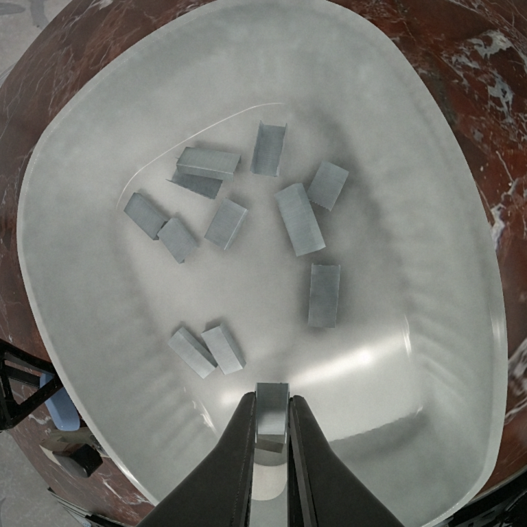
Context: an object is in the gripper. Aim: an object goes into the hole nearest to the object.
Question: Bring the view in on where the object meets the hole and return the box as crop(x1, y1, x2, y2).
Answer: crop(200, 350, 320, 470)
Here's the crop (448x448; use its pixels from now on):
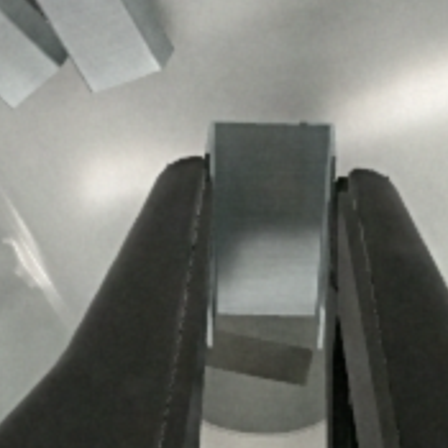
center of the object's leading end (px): (265, 329)
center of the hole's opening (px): (255, 357)
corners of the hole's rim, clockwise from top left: (207, 327), (314, 349), (306, 386), (195, 363)
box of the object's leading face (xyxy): [207, 310, 321, 348]
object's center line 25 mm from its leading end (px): (270, 170)
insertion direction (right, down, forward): [-0.11, 0.98, 0.14]
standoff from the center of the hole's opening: 7.5 mm
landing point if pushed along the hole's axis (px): (257, 368)

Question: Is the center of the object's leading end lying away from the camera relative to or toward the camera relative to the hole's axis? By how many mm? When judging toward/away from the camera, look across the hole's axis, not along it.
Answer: toward, 2.0 mm

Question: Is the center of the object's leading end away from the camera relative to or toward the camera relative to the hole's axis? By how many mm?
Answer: toward, 2.0 mm

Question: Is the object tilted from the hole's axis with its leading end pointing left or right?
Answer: right

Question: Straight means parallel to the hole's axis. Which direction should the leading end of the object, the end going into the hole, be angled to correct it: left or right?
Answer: left

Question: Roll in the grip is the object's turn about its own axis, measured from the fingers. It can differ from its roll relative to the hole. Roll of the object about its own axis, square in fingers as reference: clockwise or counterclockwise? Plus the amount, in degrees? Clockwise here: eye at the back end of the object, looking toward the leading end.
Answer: clockwise, 1°

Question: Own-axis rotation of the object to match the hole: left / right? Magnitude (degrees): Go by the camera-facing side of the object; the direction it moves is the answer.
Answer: left, 9°

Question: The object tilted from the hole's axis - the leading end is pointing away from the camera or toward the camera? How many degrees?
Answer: away, 1°
